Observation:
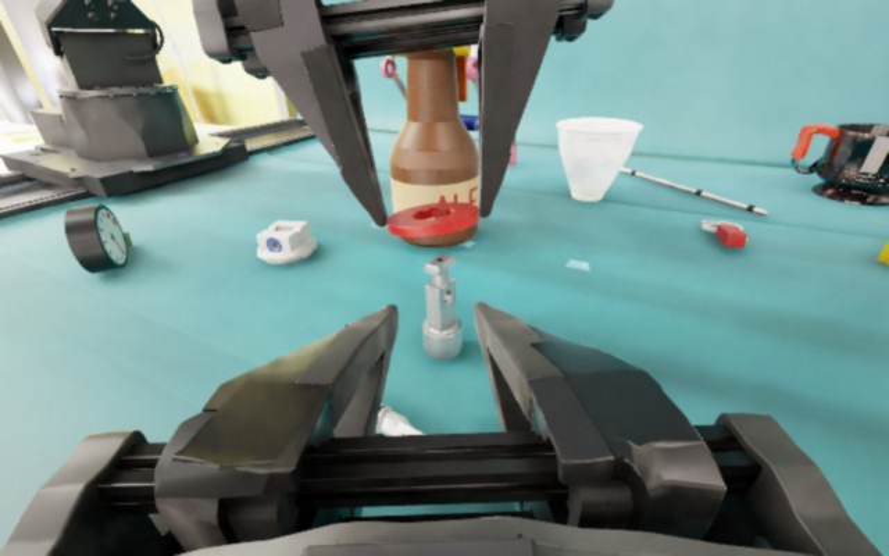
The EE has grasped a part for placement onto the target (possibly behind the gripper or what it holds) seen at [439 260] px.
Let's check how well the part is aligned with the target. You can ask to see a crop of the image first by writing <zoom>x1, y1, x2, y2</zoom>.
<zoom>360, 160, 510, 310</zoom>
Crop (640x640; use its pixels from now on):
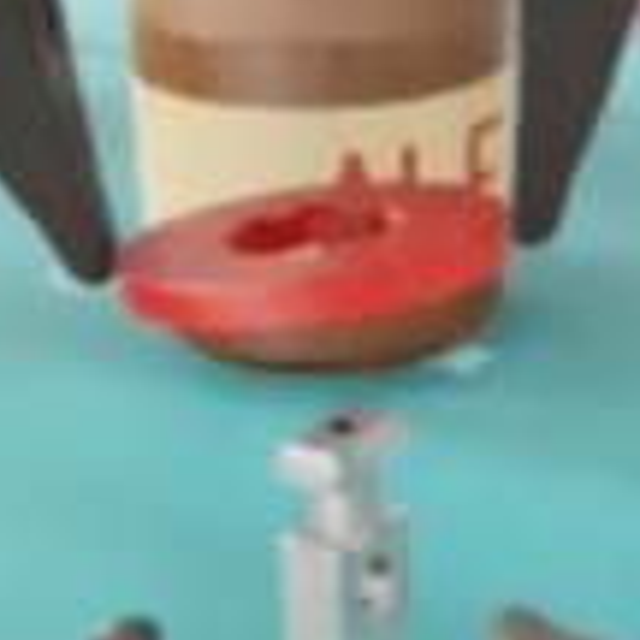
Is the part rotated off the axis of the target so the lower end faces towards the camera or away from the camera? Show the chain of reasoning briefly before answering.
If it were straight, the part would be seen about 68° from end-on
It's seen about 75° from end-on
Its top leans 75 - 68 = 7° away from the camera, so its lower end points towards the camera
So: towards
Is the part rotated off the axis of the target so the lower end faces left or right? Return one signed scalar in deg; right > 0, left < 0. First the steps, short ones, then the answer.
Lower end at (315,271)
10 mm back along its center line: (303,182)
If it were straight, that would be at (311,184)
The difference has a component of 8.6 px left
At about 9.27 px/mm, that's 8.6 / 9.27 = 0.9 mm
Its top leans asin(0.9 / 10) = 5° that way, so its lower end points right
So: 5
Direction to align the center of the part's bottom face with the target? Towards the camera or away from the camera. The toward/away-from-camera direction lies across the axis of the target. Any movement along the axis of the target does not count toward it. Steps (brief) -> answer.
Lower end at (315,271), target at (341,427)
Gap along the axis ≈ 18.3 mm
Pushed straight on, it lands at (321,418)
Its miss has a component of 9.0 px away from the camera
Scale that way ≈ 4.01 px/mm
Offset = 9.0 / 4.01 = 2.2 mm
So: towards
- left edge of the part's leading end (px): (119,296)
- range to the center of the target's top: 19.6 cm
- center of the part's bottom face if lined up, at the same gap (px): (336,278)
